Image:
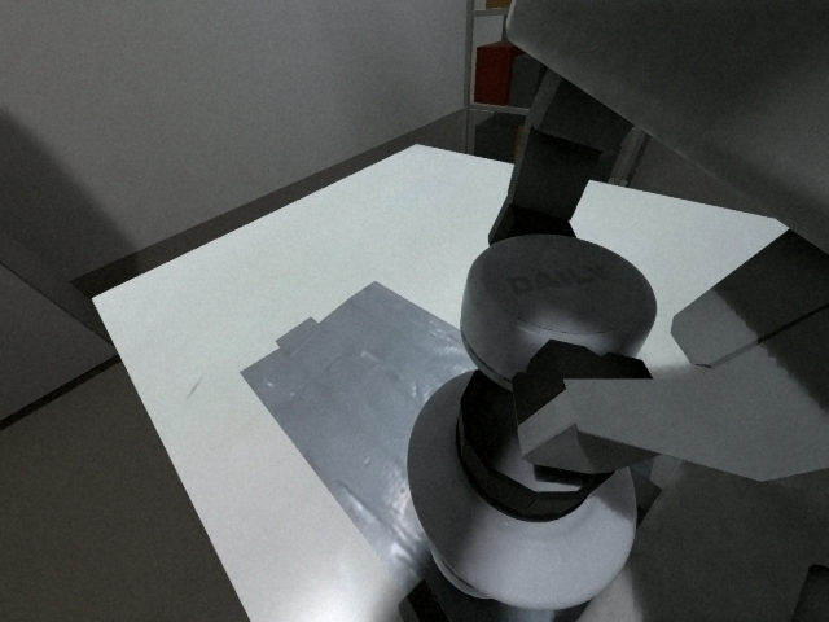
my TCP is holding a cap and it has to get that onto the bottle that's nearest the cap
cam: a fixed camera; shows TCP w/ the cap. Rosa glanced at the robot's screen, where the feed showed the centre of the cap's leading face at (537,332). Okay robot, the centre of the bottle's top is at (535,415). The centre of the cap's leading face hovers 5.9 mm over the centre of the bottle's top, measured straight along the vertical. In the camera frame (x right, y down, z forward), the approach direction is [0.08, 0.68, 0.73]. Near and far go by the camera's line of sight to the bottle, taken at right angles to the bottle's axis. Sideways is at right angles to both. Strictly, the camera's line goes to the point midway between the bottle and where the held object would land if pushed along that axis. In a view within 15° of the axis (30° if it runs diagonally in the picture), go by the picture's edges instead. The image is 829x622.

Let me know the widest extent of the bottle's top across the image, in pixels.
172 px

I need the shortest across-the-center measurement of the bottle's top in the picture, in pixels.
133 px

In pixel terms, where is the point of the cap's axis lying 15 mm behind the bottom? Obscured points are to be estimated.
(552,289)

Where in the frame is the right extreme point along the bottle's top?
(619,456)

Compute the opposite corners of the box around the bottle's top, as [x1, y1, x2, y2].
[462, 355, 618, 499]

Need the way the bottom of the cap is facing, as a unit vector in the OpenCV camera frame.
[0.07, 0.70, 0.71]

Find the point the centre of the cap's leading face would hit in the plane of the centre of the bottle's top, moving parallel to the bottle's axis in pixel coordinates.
(532,345)

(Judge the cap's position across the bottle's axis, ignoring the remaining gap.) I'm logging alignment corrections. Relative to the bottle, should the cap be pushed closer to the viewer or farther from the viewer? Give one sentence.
It should be pushed closer to the viewer.

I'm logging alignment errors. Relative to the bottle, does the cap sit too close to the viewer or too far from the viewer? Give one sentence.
It sits too far from the viewer.

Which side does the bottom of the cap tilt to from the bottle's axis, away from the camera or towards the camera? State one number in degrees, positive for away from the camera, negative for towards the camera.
-1

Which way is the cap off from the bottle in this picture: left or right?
left

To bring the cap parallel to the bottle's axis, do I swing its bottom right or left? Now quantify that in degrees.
0°

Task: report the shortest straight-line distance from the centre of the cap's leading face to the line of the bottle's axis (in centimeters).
2.02 cm
